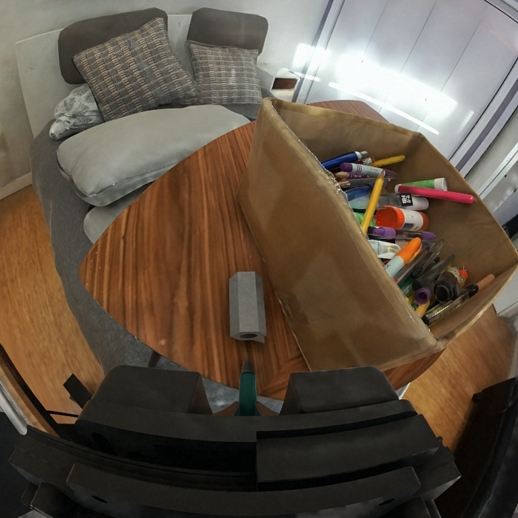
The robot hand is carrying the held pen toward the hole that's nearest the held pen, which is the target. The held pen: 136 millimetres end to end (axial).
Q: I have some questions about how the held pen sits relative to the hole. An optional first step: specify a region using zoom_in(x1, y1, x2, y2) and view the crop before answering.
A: zoom_in(180, 320, 310, 450)
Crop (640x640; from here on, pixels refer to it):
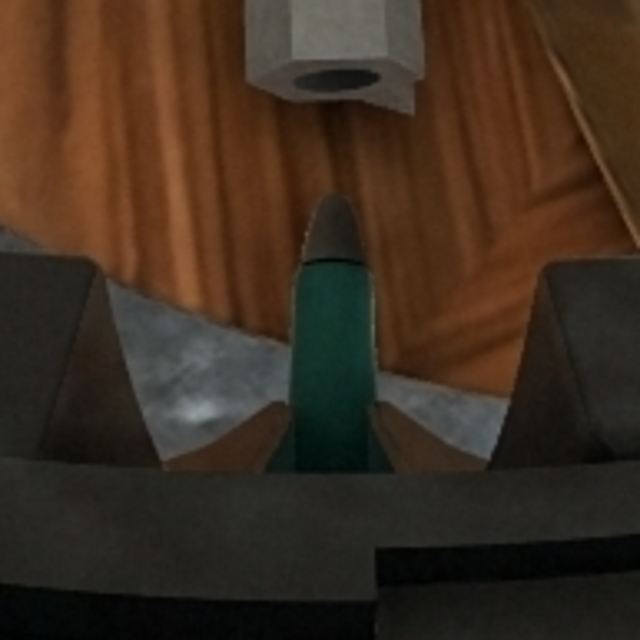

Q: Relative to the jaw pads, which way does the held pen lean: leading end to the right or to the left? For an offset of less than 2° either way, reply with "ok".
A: ok

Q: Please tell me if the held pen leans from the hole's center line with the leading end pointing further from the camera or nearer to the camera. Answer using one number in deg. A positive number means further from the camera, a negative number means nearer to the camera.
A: +10

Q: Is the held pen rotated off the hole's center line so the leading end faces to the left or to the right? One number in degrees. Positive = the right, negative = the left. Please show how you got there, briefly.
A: Leading end at (334, 196)
30 mm back along its center line: (332, 417)
If it were straight, that would be at (348, 421)
The difference has a component of 15.1 px to the left
At about 8.13 px/mm, that's 15.1 / 8.13 = 1.9 mm
Its rear end leans asin(1.9 / 30) = 4° that way, so its leading end points to the right
Final answer: +4

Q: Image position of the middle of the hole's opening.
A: (336, 80)

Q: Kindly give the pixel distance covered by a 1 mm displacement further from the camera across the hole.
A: 2.0

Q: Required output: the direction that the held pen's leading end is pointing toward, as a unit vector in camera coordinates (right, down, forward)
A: [-0.01, -0.74, 0.68]

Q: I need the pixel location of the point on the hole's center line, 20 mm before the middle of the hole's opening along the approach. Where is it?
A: (344, 227)

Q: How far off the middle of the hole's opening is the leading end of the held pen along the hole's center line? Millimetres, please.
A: 15.4 mm

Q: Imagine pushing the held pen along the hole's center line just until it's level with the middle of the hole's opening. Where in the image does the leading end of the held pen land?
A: (328, 85)

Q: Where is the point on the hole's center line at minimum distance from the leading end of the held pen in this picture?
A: (342, 193)
